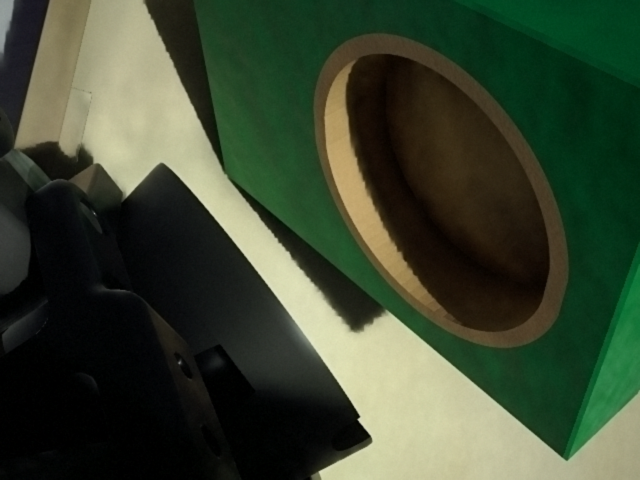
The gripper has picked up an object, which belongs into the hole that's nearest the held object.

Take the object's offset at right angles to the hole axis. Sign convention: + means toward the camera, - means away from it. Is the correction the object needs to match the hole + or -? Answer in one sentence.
The correction is -.

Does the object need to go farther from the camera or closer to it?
Farther from the camera, by 0.8 mm.

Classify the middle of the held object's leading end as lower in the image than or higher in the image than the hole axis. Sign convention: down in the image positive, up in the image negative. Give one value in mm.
-0.1

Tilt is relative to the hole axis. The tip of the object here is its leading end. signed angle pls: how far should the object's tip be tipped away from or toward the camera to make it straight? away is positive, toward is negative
+15°

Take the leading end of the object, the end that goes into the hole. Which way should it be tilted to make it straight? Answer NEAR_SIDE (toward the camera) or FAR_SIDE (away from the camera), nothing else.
FAR_SIDE

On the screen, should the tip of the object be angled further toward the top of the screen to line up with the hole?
No

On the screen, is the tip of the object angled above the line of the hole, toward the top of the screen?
Yes

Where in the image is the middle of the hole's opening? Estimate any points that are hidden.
(423, 200)

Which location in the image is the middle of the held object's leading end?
(263, 303)

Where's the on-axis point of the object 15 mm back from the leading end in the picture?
(196, 354)

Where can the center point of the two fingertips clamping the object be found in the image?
(164, 333)

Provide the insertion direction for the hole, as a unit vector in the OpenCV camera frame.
[0.77, -0.48, 0.42]

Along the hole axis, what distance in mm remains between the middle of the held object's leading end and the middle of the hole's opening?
41.1 mm

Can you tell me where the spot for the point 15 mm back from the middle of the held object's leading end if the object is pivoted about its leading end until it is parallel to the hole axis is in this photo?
(194, 348)

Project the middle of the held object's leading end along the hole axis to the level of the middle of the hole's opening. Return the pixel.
(424, 199)

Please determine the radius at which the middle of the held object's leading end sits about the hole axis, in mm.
0.8 mm
